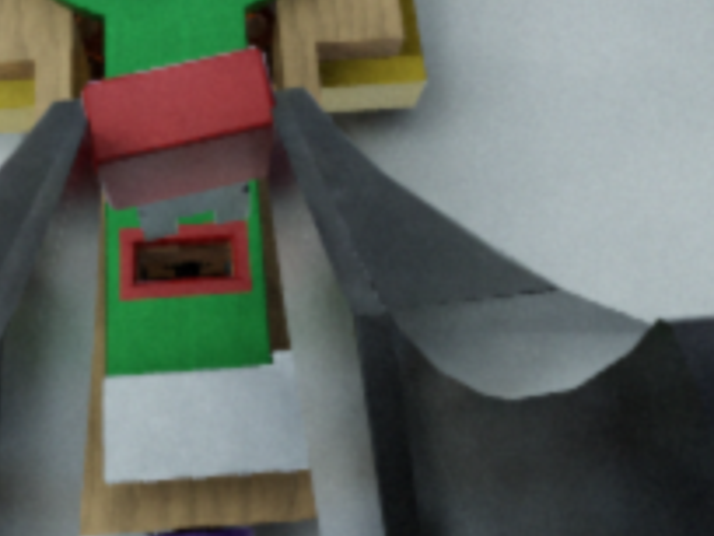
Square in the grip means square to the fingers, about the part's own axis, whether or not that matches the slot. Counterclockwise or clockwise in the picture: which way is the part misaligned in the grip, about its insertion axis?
counterclockwise
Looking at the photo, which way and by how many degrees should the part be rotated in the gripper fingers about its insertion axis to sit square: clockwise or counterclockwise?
clockwise, 10°
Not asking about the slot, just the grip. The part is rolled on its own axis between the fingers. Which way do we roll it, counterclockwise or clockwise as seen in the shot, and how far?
Clockwise, 10°
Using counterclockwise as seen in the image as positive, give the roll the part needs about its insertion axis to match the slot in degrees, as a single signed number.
-9
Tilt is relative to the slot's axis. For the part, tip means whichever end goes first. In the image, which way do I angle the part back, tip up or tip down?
Tip up
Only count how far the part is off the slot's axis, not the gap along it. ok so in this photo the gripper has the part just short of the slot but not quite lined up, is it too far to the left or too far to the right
too far to the right
